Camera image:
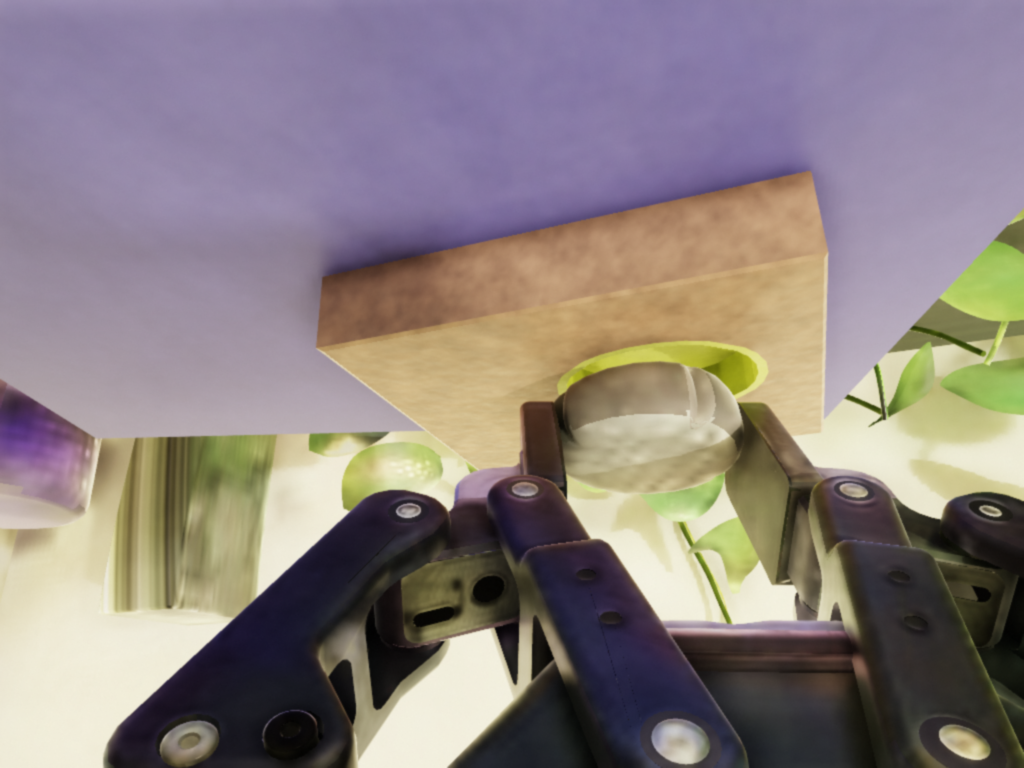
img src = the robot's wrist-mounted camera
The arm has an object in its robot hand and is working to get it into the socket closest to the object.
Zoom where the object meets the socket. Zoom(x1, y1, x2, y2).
zoom(460, 200, 880, 620)
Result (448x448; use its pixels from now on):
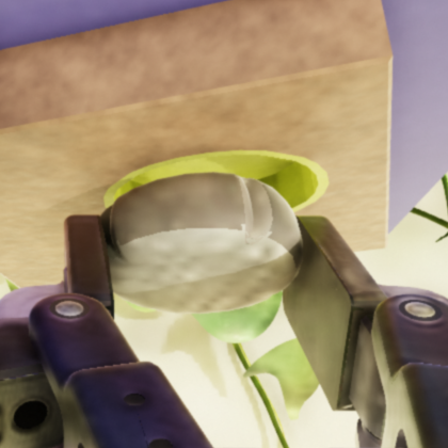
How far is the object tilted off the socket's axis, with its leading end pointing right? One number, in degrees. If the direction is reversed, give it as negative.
-1
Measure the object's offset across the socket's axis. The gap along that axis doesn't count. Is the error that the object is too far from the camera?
No
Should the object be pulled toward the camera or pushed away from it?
pushed
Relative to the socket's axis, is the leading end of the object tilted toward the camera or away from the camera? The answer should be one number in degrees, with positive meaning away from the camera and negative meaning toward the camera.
12
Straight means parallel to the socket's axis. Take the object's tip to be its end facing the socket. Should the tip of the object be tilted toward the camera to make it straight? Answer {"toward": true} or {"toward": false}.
{"toward": true}
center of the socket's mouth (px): [214, 195]
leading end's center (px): [190, 214]
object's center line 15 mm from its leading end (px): [197, 278]
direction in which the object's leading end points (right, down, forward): [0.00, -0.82, 0.58]
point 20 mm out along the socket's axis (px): [223, 286]
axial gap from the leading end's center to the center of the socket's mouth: 5 mm
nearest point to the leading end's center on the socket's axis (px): [216, 218]
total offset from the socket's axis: 6 mm
